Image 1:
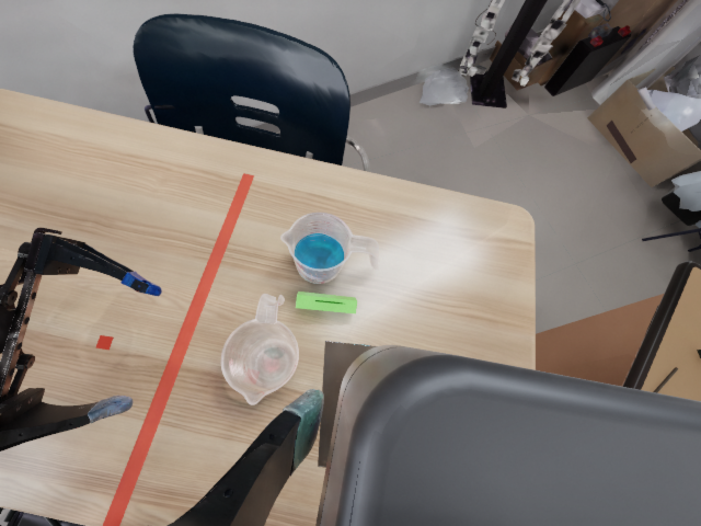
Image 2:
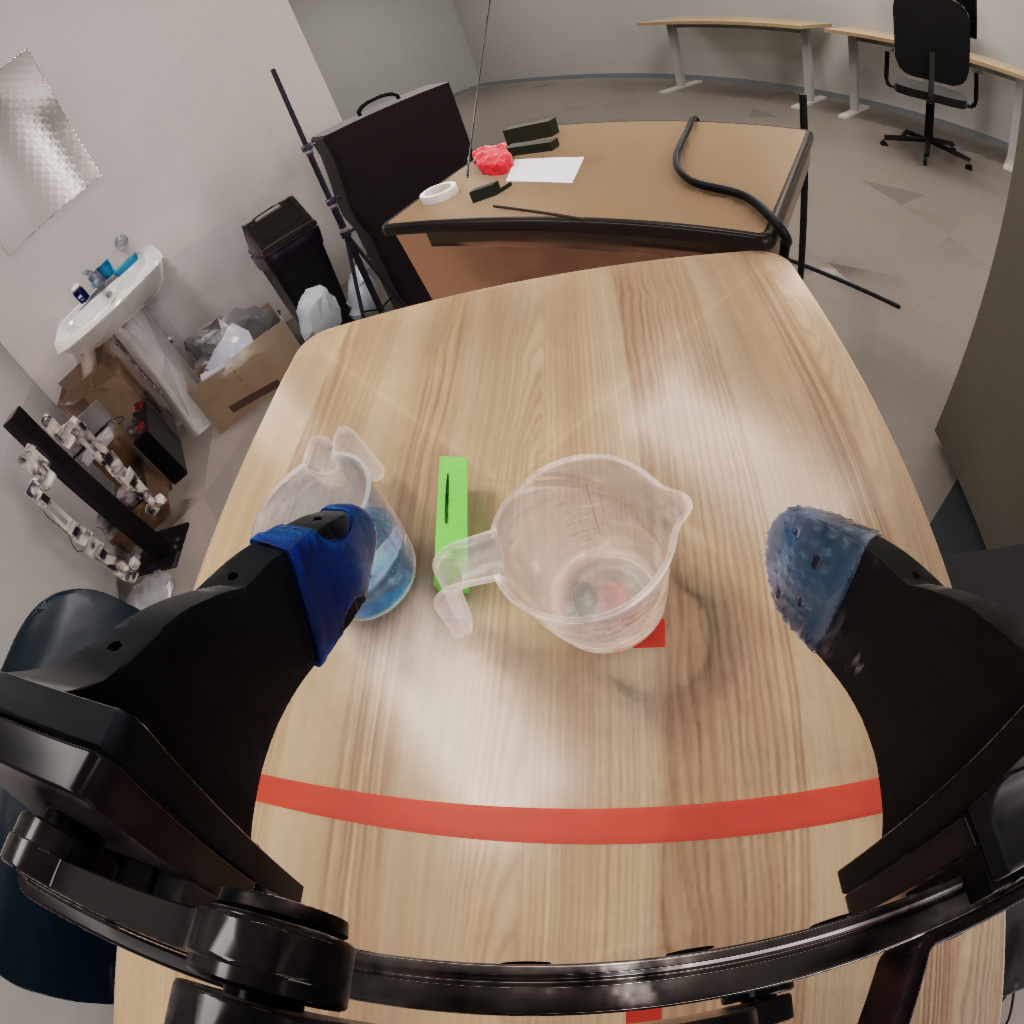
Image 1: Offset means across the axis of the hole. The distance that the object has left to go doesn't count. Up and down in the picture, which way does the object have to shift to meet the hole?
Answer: Down

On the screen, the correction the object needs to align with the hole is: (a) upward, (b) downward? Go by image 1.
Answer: (b) downward

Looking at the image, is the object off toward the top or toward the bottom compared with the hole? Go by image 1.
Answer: It's off toward the top of the image.

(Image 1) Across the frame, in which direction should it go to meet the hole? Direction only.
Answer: left

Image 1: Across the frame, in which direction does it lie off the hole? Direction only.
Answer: right

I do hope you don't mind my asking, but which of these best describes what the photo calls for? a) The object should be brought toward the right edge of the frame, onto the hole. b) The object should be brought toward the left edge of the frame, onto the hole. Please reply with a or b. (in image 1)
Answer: b
